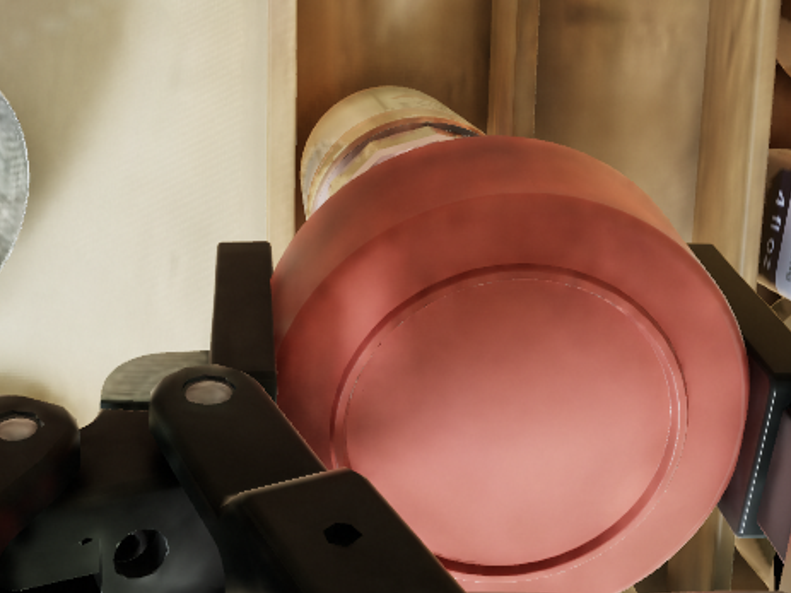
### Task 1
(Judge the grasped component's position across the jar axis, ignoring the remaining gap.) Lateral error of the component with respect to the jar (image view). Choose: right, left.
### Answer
Left

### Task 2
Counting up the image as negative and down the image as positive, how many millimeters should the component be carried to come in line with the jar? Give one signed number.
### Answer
+8.8 mm

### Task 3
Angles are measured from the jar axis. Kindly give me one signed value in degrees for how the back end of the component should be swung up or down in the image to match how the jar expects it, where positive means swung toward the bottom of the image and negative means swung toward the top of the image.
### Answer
-10°

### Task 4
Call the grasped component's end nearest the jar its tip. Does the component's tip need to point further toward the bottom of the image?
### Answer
Yes
